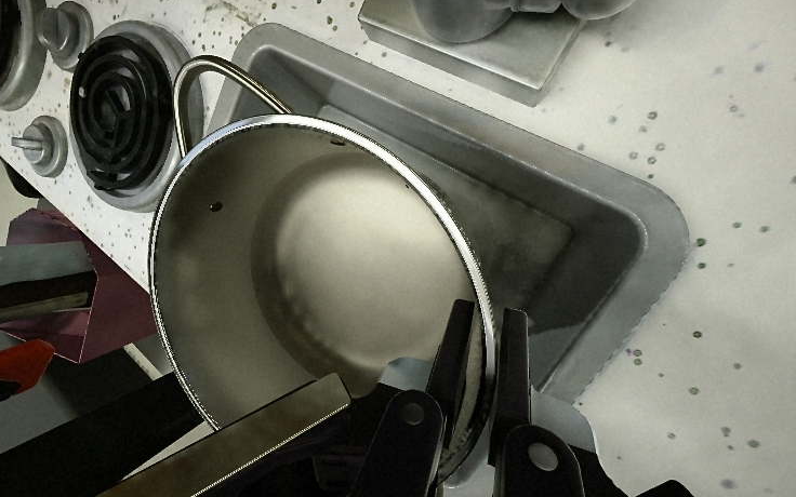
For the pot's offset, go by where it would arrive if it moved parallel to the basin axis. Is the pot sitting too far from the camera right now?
No
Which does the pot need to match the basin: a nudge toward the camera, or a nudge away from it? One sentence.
It needs a nudge away from the camera.
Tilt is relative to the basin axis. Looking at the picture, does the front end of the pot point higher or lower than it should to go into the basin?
higher
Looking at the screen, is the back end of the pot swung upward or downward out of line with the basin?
downward
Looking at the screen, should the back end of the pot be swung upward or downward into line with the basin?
upward
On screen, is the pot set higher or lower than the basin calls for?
lower
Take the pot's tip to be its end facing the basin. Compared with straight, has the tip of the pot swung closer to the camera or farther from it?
closer
